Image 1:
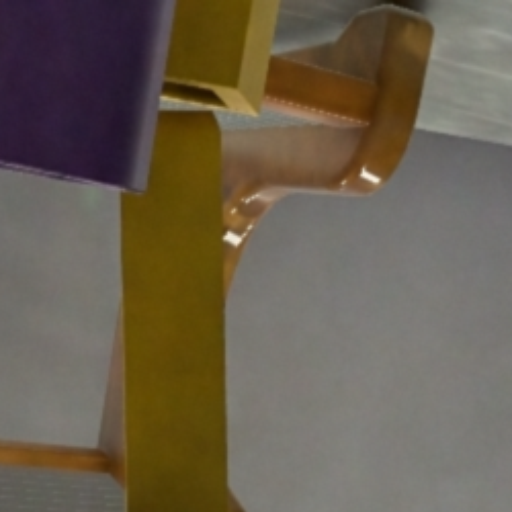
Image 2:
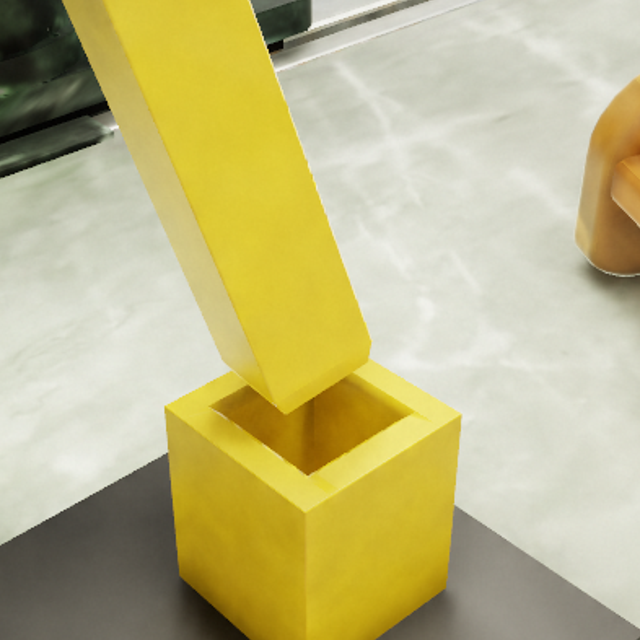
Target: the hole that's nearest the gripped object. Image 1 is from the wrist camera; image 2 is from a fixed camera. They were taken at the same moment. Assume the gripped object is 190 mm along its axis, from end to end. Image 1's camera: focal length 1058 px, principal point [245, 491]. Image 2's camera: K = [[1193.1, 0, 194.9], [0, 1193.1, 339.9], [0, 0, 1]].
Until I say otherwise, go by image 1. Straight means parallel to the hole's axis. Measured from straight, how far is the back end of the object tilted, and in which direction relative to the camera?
15°, toward the camera

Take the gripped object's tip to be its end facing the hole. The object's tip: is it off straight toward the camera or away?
Away, by 15°.

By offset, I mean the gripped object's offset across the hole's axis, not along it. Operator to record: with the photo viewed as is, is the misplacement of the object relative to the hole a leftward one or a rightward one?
Rightward

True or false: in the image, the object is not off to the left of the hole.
True

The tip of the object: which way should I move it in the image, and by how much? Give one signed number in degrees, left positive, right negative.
-10°

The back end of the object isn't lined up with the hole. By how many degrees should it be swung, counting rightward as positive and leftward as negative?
-10°

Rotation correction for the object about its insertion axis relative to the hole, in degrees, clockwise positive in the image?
-11

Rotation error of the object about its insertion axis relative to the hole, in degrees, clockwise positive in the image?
+11
